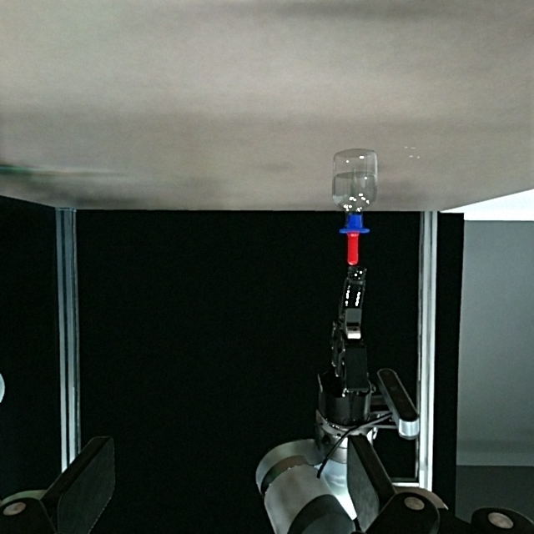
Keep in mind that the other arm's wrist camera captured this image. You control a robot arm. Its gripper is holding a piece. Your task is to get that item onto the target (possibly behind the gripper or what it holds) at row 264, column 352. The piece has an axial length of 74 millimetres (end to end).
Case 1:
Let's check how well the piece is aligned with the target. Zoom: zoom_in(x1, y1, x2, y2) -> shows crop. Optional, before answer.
zoom_in(320, 220, 420, 320)
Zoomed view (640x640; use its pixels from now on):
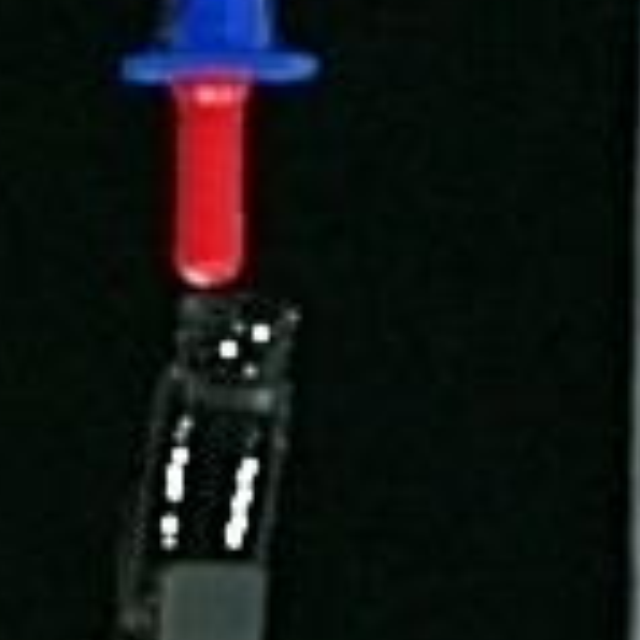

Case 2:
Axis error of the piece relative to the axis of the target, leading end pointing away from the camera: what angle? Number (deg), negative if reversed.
-14.5

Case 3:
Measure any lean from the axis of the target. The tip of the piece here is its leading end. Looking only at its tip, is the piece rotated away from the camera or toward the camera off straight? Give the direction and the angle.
Toward the camera, 14.5°

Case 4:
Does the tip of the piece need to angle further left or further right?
Further left

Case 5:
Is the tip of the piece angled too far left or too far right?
Too far right

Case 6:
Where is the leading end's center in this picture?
[238, 305]

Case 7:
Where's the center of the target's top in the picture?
[207, 282]

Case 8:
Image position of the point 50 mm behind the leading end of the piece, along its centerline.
[201, 528]

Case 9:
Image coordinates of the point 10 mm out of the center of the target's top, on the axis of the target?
[207, 330]

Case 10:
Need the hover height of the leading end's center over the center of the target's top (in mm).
4.7 mm

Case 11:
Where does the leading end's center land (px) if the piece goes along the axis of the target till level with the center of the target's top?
[238, 282]
